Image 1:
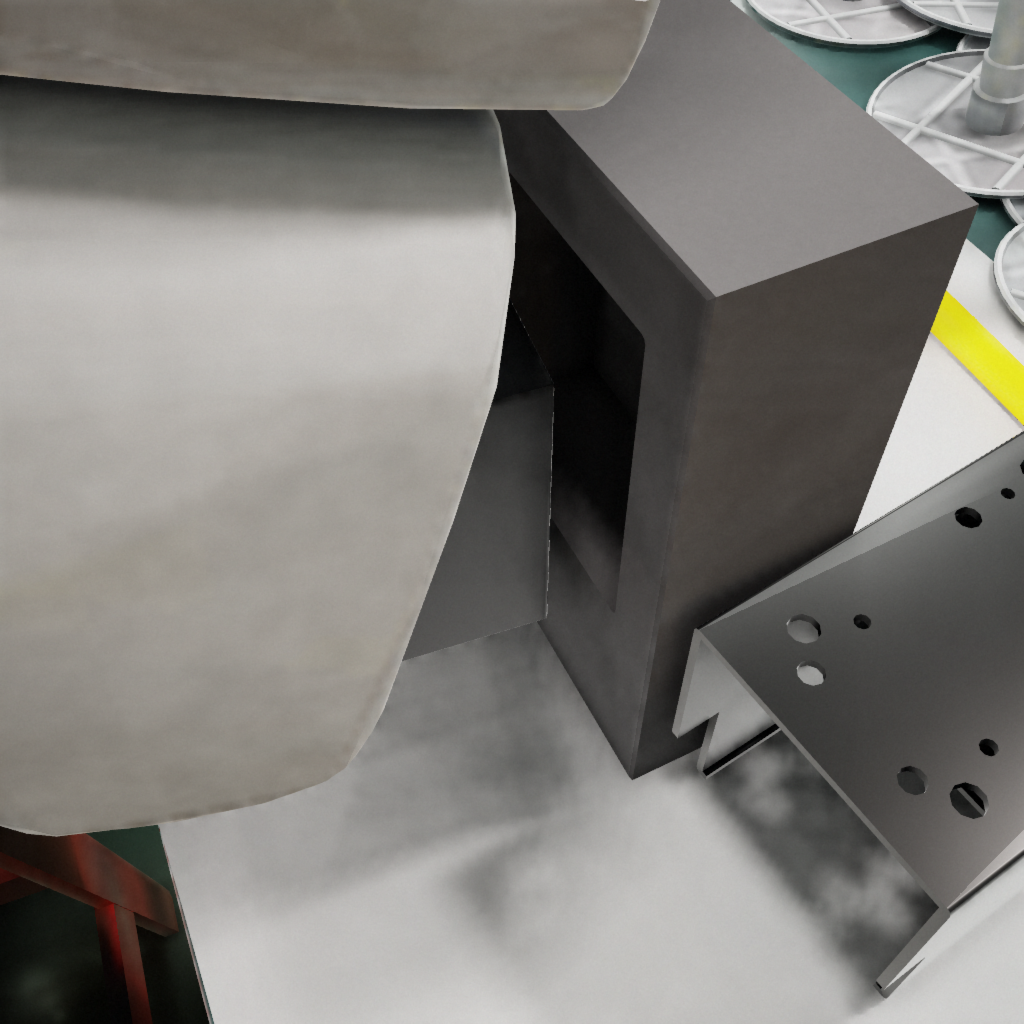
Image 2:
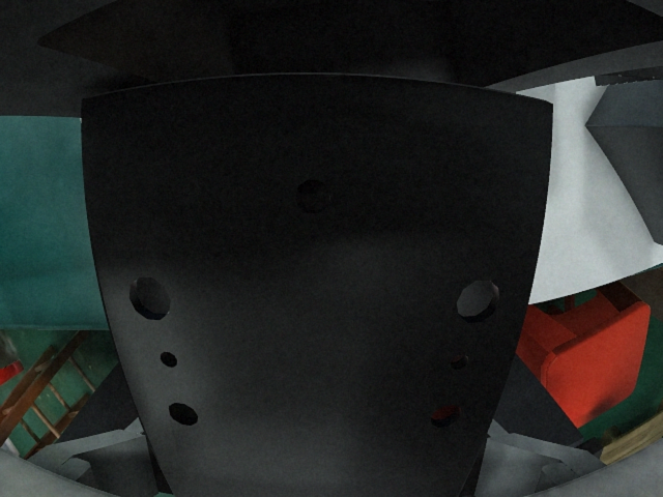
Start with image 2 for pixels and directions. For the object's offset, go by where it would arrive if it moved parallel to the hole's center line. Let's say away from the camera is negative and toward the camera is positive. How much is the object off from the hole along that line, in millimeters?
-13.8 mm

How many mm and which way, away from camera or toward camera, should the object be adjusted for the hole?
13.8 mm toward the camera.

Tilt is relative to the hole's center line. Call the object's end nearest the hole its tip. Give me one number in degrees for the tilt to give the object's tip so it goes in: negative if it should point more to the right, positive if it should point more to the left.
+7°

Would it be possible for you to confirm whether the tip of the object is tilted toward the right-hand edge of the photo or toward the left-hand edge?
It is tilted toward the right-hand edge.

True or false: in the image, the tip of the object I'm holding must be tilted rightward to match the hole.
False

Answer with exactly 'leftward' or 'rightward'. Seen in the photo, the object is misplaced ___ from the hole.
leftward

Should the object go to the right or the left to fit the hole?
It should go to the right.
